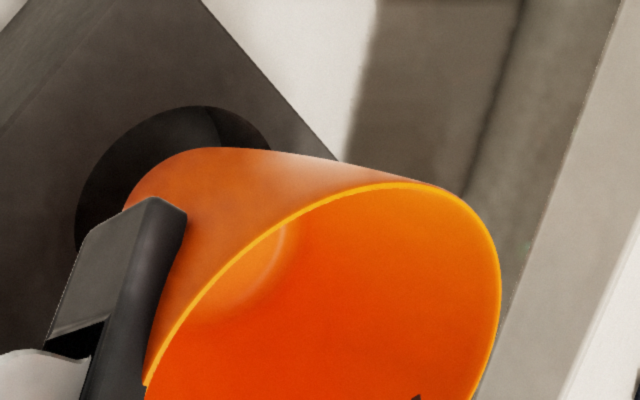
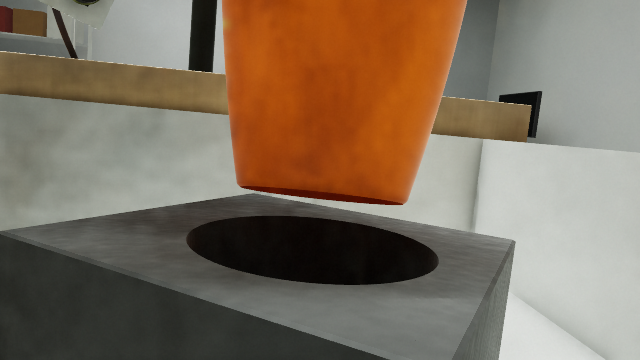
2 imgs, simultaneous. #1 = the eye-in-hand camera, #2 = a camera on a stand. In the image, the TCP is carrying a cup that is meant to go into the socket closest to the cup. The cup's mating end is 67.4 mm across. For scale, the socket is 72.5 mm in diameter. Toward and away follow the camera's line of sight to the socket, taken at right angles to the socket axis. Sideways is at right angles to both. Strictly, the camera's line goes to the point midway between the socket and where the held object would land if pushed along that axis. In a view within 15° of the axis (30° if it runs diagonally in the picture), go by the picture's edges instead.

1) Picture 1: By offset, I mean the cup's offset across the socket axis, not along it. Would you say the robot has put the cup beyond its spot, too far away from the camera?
No
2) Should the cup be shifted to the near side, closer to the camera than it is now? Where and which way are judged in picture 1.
No
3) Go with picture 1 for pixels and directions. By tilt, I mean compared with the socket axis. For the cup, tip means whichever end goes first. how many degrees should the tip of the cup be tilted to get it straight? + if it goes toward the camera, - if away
+10°
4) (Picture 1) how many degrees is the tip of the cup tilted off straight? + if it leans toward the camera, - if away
-10°
